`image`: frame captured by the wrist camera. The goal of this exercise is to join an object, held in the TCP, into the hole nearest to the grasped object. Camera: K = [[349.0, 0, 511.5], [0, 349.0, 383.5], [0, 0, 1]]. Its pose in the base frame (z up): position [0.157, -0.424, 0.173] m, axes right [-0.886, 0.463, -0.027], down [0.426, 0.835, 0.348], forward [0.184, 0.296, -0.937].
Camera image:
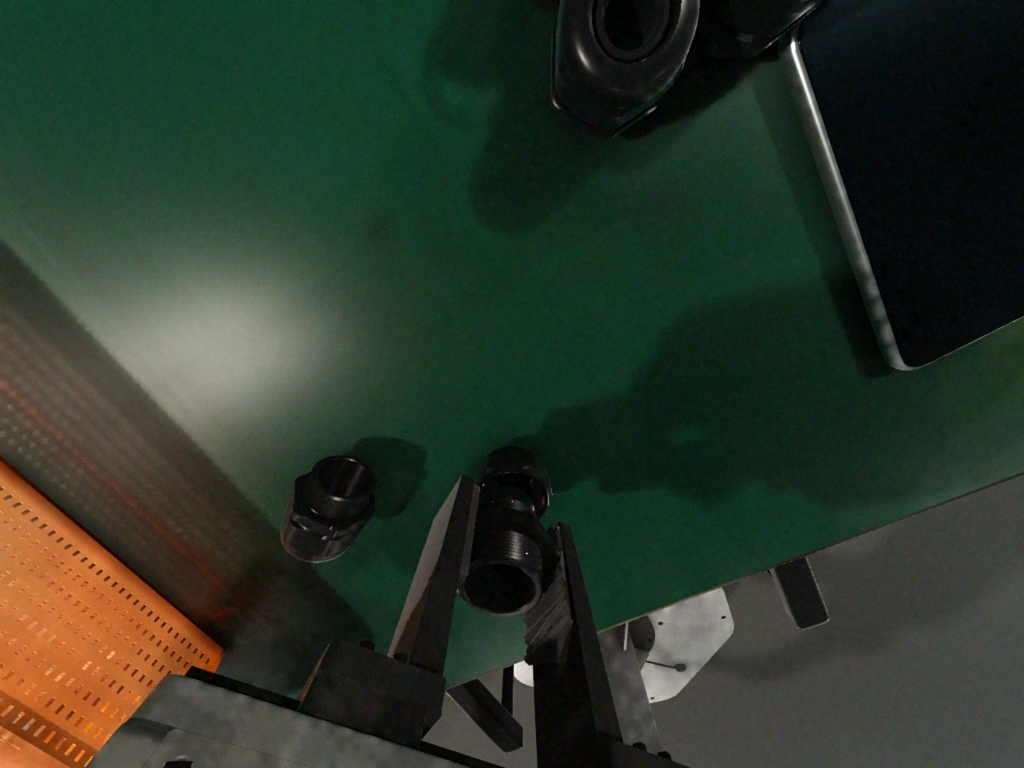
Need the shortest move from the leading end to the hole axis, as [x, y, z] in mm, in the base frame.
[-0.8, 4.2, 0.0]
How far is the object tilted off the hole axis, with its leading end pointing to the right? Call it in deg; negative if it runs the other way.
0
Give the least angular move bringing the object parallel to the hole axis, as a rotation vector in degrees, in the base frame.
[3, -2, 0]
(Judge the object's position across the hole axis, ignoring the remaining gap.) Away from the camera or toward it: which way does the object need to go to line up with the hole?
away
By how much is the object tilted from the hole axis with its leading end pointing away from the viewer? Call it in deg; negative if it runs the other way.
-4
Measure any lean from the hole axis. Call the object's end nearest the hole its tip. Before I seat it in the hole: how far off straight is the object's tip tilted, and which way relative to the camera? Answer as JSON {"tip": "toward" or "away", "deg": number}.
{"tip": "toward", "deg": 4}
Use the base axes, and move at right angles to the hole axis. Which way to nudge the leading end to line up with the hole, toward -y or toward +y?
+y
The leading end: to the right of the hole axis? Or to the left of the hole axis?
Left
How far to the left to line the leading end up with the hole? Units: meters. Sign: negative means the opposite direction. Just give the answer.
-0.003
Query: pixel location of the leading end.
[505, 502]
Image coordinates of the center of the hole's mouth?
[511, 500]
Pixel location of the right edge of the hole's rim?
[544, 502]
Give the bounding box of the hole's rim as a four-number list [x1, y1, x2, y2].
[479, 473, 543, 526]
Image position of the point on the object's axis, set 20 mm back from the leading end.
[503, 534]
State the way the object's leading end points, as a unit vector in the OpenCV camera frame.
[0.03, -0.41, 0.91]
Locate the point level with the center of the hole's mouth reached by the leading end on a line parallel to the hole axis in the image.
[506, 495]
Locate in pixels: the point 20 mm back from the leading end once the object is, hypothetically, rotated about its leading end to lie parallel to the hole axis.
[503, 532]
